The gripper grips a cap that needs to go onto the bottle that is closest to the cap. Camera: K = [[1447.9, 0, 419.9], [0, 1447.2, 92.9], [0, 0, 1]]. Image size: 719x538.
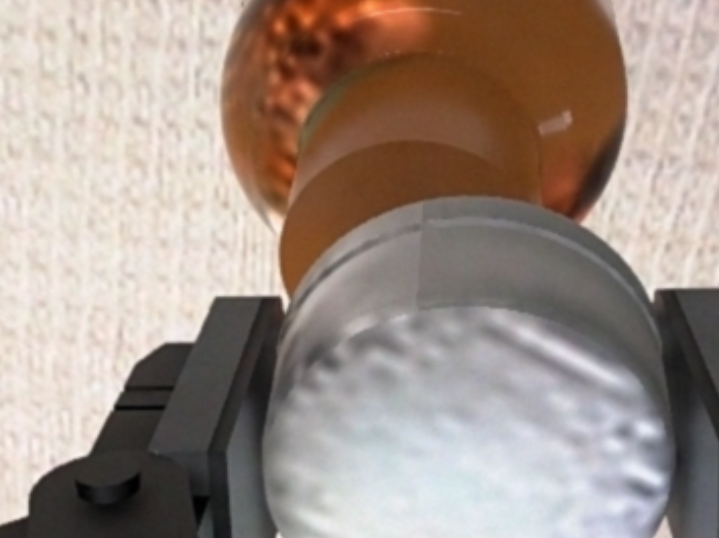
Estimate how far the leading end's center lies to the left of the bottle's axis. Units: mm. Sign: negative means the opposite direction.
-6.5

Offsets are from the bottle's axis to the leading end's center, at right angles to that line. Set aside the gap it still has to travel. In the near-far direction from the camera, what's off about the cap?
It's too near the camera.

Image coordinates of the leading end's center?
(469, 363)

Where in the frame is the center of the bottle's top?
(412, 259)

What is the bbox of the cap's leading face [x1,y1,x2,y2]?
[278, 195, 661, 513]

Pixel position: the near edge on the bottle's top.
(409, 139)

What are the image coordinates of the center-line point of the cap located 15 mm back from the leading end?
(472, 453)

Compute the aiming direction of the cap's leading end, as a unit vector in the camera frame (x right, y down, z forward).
[0.01, -0.41, 0.91]

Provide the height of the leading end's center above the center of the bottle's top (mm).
30.7 mm

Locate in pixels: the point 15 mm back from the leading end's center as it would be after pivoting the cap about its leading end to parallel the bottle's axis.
(473, 454)

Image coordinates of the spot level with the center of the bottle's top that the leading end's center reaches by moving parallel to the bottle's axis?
(463, 219)

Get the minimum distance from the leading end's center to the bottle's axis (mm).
8.8 mm
